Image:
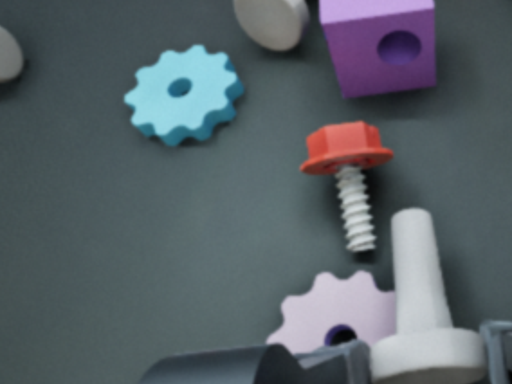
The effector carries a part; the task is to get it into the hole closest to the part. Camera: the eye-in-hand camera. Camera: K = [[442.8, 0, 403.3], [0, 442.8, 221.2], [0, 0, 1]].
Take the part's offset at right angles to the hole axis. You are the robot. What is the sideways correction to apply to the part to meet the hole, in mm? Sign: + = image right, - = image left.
+3.7 mm

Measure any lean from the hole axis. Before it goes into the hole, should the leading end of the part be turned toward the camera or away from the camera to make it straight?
toward

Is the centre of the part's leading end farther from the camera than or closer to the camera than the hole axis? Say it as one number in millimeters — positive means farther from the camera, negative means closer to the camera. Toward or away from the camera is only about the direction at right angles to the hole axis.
4.1

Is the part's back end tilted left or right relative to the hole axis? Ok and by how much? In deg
0°
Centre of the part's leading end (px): [411, 219]
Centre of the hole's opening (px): [399, 48]
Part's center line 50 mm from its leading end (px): [428, 363]
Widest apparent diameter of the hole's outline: 45 px
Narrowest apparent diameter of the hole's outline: 34 px
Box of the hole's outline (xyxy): [377, 30, 421, 65]
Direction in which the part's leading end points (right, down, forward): [-0.09, -0.85, 0.52]
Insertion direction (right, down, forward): [-0.10, -0.90, 0.42]
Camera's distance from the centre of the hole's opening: 19.7 cm
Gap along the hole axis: 76.1 mm
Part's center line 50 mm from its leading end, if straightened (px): [429, 366]
